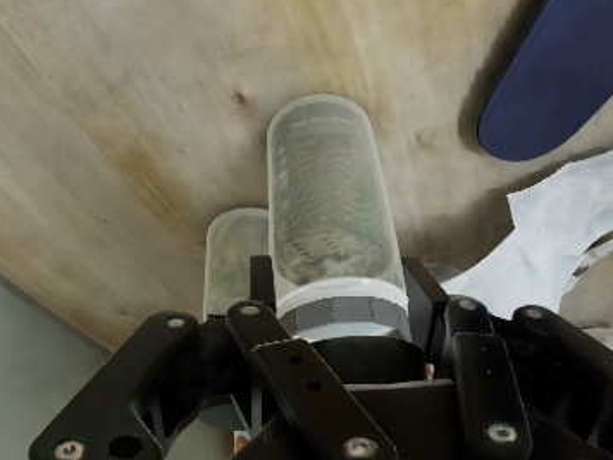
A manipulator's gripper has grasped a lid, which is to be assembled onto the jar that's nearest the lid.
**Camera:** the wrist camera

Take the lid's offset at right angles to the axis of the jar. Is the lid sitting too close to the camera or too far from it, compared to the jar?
Too close

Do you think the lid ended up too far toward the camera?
Yes

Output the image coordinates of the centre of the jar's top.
[343, 351]

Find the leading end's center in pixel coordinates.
[344, 371]

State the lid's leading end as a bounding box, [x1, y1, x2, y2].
[263, 335, 424, 398]

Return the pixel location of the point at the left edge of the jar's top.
[275, 358]

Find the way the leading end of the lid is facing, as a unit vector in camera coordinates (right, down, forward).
[-0.01, -0.81, 0.58]
